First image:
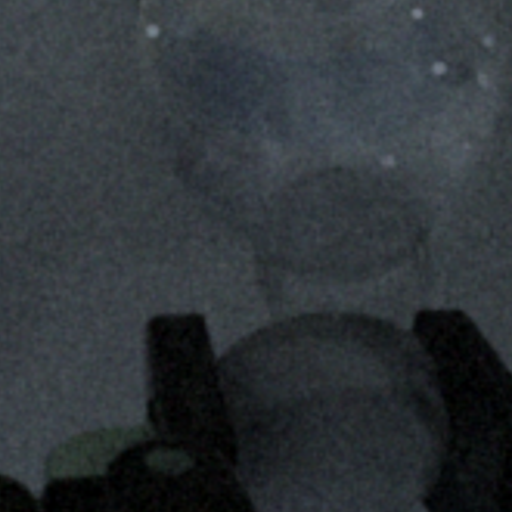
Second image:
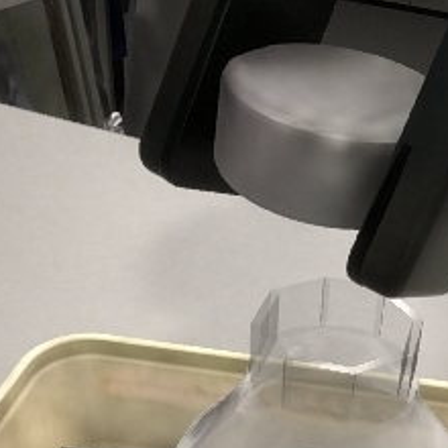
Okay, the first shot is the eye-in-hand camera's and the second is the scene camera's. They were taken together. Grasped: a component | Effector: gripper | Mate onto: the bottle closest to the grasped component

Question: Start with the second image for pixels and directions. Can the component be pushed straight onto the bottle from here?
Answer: No. Tilt the component's tail end 5.6° left and 3.3° away from the camera, pivoting on its leading end. Move the component 3.2 mm right and 3.8 mm towards the camera. Then push it straight on.
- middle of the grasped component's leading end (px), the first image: (315, 392)
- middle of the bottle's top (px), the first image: (344, 283)
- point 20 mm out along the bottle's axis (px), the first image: (352, 399)
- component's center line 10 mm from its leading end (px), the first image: (327, 457)
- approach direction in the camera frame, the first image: [0.12, -0.68, 0.72]
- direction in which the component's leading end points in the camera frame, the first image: [0.01, -0.68, 0.73]
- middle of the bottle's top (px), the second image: (338, 321)
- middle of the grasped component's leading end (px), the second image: (327, 173)
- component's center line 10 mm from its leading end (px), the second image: (340, 101)
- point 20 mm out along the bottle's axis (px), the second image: (350, 189)
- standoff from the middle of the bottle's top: 20.4 mm
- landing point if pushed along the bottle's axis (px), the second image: (317, 305)
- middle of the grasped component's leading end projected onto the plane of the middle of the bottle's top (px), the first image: (310, 274)
